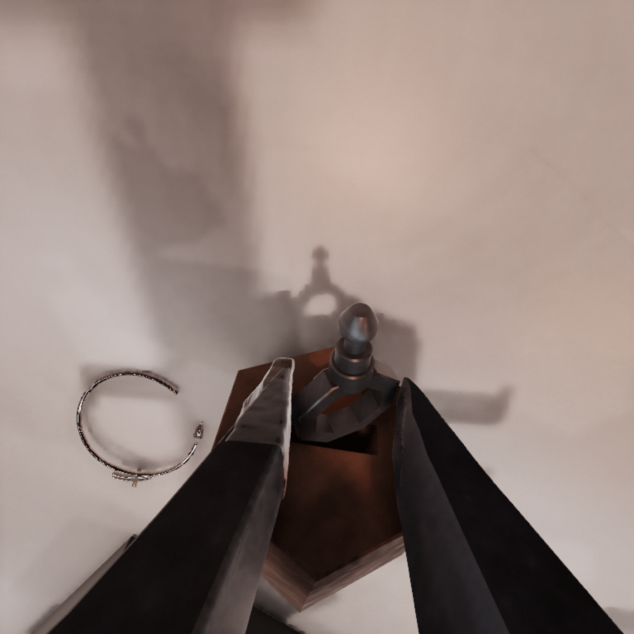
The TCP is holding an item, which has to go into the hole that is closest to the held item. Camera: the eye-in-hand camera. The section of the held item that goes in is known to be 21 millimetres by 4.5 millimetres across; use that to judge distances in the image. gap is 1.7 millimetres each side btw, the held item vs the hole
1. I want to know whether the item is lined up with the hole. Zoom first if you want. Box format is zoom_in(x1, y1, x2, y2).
zoom_in(190, 260, 480, 550)
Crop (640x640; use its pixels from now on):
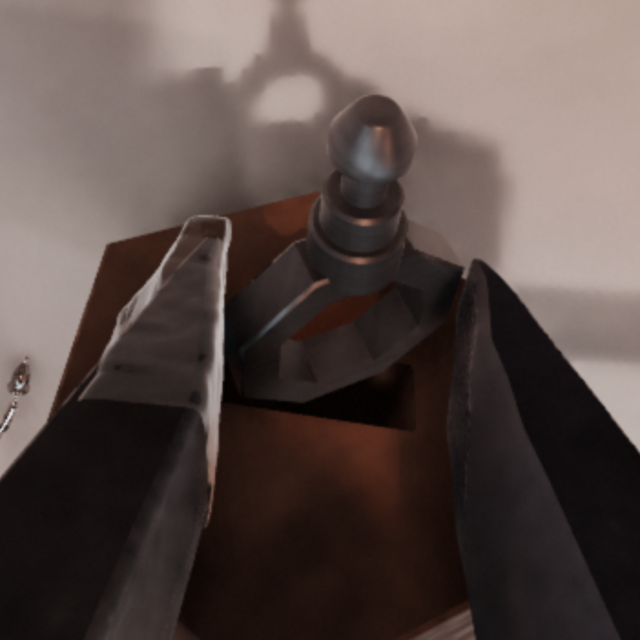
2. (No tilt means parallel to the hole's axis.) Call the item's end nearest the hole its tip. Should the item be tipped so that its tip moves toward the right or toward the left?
Its tip should move toward the left.
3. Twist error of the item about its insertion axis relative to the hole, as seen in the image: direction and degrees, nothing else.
counterclockwise 28°
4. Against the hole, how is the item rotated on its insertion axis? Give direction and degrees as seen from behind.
Anticlockwise 28°
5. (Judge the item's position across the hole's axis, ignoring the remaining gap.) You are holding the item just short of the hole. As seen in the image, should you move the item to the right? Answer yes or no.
No
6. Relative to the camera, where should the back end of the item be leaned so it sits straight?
Away from the camera
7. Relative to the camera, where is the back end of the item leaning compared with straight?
Toward the camera
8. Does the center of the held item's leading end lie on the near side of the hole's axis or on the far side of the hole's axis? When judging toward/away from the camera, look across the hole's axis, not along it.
Near side
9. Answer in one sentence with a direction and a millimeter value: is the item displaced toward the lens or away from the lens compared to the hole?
It is displaced 2.2 mm toward the lens.
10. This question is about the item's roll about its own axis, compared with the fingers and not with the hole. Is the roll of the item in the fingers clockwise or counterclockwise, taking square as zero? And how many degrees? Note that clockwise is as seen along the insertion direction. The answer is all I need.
Counterclockwise, 26 degrees
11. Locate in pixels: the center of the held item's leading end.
(333, 368)
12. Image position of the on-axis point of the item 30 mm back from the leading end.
(366, 173)
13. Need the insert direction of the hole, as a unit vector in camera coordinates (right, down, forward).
[-0.13, 0.74, 0.66]
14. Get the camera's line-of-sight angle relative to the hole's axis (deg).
32 degrees
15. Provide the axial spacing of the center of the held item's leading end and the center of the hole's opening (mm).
7.5 mm
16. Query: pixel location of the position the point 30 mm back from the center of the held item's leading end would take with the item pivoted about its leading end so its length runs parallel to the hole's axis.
(406, 149)
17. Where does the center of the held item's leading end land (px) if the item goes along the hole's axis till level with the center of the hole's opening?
(320, 406)
